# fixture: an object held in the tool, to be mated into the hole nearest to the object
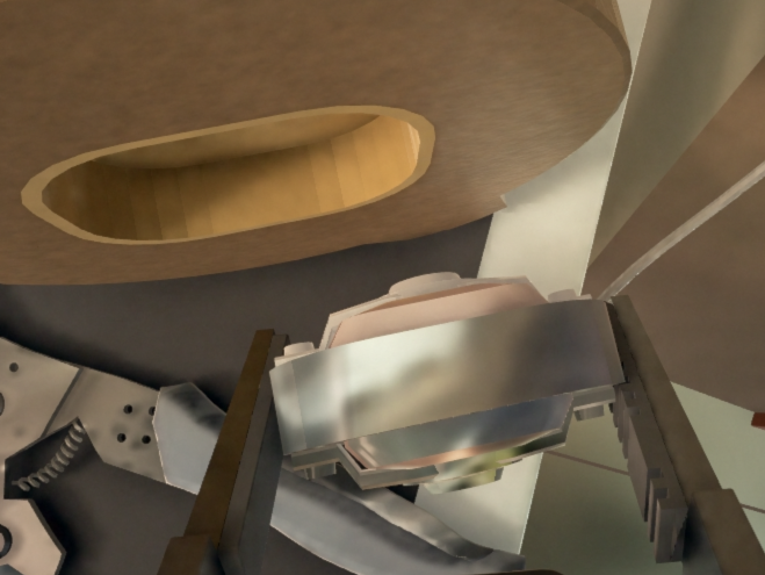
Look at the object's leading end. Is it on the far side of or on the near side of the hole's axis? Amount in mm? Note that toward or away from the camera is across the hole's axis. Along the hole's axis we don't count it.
far side, 3 mm

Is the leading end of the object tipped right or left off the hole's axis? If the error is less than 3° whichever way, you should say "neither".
neither

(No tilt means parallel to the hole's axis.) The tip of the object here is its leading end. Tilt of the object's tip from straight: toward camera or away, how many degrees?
Away, 2°

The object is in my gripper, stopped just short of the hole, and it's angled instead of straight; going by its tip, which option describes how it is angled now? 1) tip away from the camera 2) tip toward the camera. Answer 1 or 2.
1
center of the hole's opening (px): (246, 186)
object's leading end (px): (423, 282)
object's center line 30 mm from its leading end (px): (457, 440)
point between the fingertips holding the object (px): (443, 340)
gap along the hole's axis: 23 mm
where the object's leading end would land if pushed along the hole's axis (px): (397, 163)
